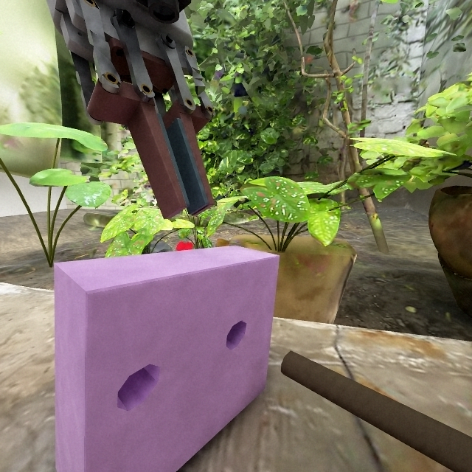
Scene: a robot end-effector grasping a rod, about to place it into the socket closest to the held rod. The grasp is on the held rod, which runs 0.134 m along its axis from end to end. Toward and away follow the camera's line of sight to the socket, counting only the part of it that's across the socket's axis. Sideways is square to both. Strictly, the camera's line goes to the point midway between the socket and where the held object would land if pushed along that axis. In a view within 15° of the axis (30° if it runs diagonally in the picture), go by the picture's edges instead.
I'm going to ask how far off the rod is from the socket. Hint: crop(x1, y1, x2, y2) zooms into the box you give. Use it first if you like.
crop(200, 230, 430, 460)
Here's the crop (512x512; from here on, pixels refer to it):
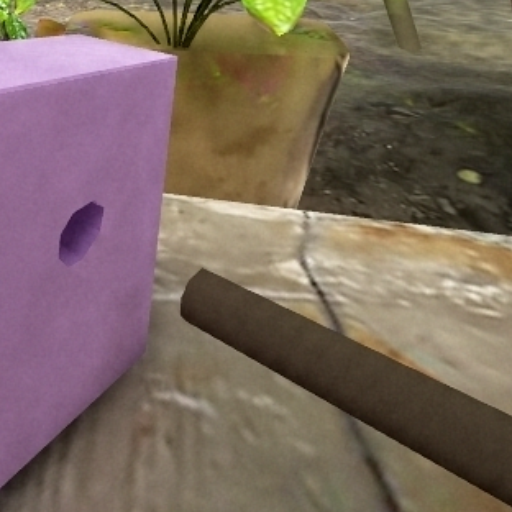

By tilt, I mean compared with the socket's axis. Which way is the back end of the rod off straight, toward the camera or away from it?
Toward the camera, by 4°.

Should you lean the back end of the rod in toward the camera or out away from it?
away

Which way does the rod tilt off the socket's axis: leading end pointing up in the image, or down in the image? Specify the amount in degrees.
1 degree down

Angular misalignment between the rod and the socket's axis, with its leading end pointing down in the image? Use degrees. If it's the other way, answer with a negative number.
1
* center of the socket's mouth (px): (82, 232)
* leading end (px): (195, 293)
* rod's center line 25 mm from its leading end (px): (314, 355)
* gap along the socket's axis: 32.4 mm
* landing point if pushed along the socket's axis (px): (82, 231)
